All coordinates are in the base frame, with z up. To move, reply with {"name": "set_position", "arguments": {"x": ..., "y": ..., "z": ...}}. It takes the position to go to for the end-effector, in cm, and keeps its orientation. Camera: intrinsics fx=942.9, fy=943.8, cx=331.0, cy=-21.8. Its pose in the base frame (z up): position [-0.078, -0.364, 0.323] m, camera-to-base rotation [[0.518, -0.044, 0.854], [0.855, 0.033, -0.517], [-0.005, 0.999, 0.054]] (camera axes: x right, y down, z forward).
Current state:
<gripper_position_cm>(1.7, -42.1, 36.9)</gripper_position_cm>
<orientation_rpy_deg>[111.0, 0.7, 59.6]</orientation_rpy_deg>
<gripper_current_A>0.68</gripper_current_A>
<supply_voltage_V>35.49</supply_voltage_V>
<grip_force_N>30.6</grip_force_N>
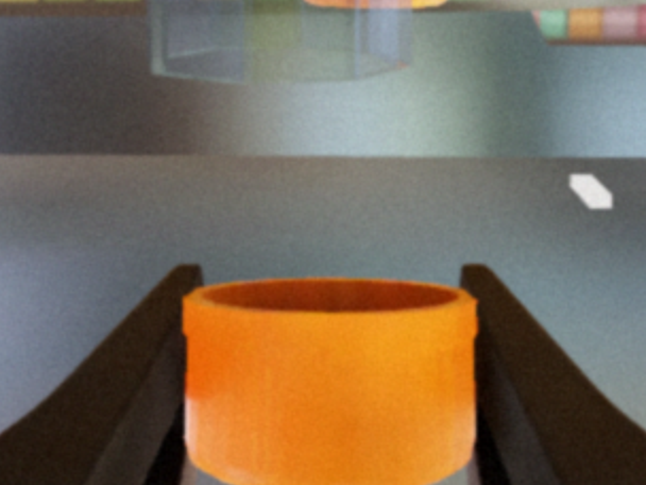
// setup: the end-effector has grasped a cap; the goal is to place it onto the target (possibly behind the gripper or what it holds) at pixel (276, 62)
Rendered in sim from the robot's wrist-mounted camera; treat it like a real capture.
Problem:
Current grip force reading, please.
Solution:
30.6 N
